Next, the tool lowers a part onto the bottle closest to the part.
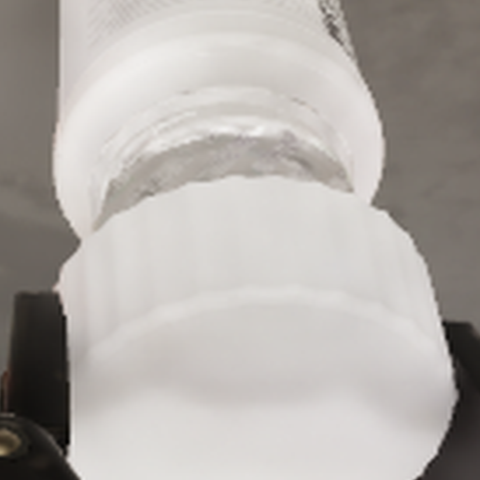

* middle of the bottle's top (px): [227, 233]
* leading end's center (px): [237, 316]
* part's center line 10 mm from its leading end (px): [246, 374]
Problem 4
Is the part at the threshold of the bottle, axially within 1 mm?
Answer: no
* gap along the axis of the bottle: 22 mm
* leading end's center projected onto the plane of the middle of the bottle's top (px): [223, 208]
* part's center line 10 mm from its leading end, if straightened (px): [245, 372]
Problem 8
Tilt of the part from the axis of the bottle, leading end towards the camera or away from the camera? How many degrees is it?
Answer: 1.5 degrees towards
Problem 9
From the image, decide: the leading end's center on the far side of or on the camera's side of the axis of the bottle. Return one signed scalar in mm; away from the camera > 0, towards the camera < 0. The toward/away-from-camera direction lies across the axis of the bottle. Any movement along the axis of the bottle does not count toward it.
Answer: -5
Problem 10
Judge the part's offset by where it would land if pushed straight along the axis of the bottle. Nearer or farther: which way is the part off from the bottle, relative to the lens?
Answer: Nearer
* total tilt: 1.5 degrees
